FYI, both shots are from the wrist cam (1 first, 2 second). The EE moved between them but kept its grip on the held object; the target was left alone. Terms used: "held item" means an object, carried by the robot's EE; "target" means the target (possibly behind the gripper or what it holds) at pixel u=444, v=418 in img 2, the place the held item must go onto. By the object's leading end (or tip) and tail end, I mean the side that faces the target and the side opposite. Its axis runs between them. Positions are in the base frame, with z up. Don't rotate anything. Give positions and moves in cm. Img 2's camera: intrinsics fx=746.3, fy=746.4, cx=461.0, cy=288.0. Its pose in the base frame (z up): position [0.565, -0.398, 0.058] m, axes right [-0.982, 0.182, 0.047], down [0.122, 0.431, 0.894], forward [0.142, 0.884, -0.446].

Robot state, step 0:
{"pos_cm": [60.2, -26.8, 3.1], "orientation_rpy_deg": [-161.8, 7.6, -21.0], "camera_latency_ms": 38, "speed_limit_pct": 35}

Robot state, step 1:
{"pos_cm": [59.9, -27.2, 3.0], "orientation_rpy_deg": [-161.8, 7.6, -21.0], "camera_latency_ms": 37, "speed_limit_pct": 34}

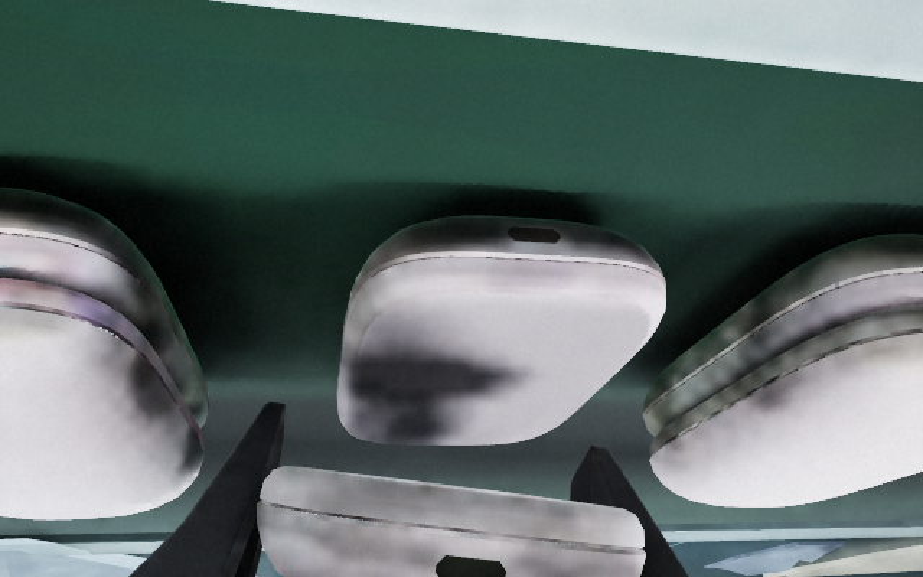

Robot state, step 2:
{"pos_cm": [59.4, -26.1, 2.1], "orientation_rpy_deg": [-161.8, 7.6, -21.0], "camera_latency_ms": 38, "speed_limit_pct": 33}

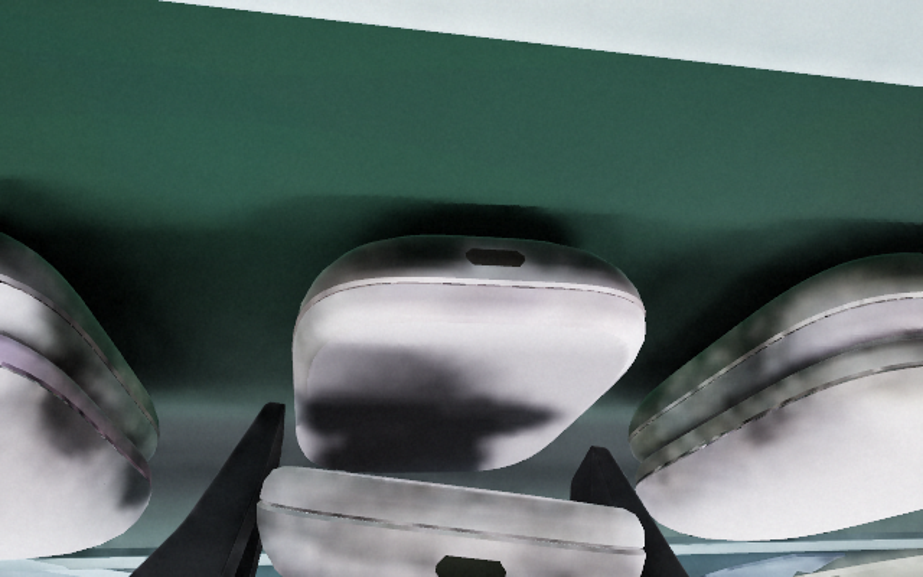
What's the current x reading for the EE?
59.4
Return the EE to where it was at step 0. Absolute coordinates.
[60.2, -26.8, 3.1]
